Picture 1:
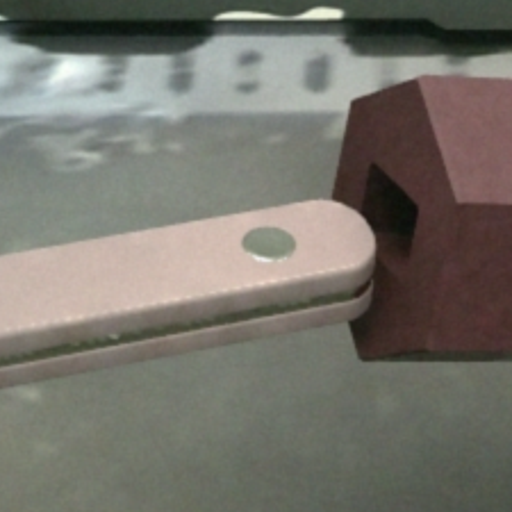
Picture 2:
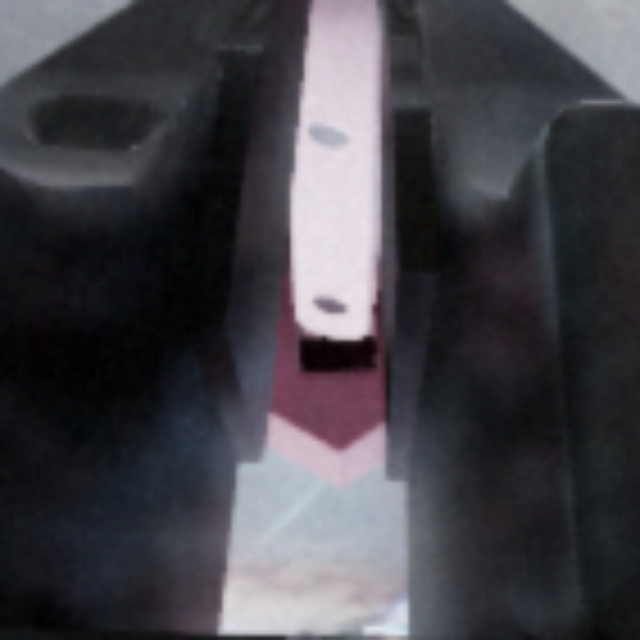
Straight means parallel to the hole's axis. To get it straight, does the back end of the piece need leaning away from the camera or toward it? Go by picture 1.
Toward the camera

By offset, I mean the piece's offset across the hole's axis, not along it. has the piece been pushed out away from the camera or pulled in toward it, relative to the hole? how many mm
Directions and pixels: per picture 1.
pushed out away from the camera, 1.4 mm

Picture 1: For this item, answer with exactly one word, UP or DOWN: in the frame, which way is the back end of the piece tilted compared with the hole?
DOWN

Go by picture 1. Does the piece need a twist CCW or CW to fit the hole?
It needs a 14.7° twist CCW.

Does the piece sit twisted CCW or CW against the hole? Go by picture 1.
It sits twisted 14.7° CW.

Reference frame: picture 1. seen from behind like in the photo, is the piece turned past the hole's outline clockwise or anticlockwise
clockwise

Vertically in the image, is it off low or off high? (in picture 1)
Low
